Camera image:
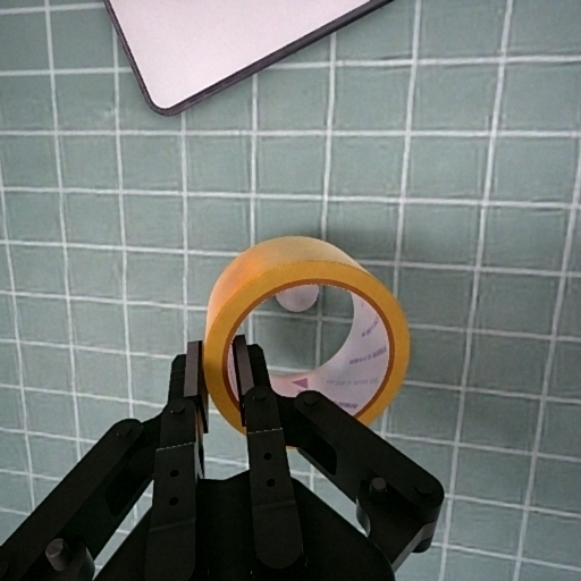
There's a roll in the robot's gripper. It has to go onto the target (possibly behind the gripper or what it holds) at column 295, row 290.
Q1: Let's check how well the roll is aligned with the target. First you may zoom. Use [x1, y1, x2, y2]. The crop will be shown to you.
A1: [140, 190, 420, 470]
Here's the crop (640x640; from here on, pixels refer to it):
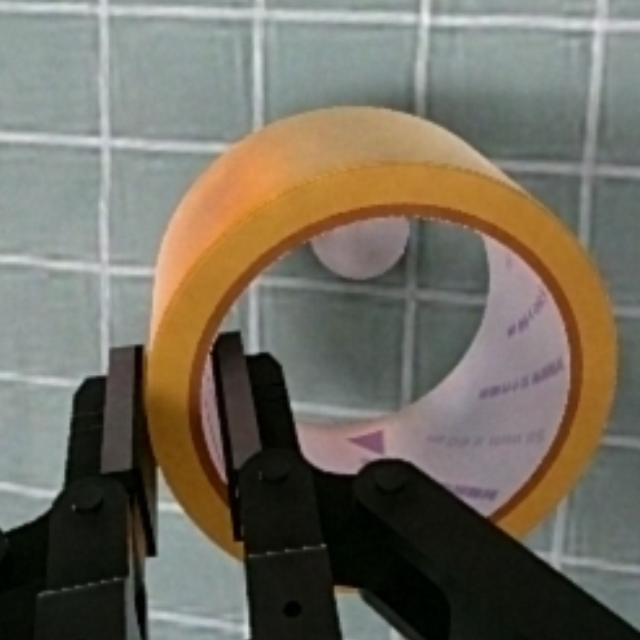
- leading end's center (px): (347, 292)
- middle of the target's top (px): (356, 230)
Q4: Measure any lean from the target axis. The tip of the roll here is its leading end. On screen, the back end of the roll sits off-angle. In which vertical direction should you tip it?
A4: Up
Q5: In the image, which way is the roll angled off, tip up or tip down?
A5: Tip up
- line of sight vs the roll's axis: 24°
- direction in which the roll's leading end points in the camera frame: [-0.16, -0.31, 0.94]
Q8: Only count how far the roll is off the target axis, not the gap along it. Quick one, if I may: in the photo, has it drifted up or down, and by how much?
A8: Down, 9.6 mm
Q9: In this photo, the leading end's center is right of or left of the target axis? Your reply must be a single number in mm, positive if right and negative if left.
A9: 3.3
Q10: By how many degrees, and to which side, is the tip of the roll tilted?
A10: 19° to the left
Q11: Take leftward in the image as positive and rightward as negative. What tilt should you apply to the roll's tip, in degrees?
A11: -19°
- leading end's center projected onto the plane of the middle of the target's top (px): (367, 264)
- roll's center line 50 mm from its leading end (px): (386, 386)
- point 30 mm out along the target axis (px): (336, 252)
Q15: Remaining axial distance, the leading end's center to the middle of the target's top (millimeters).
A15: Can't tell exactly when looking along the axis: probably 24 to 52 mm. A side view would settle it.
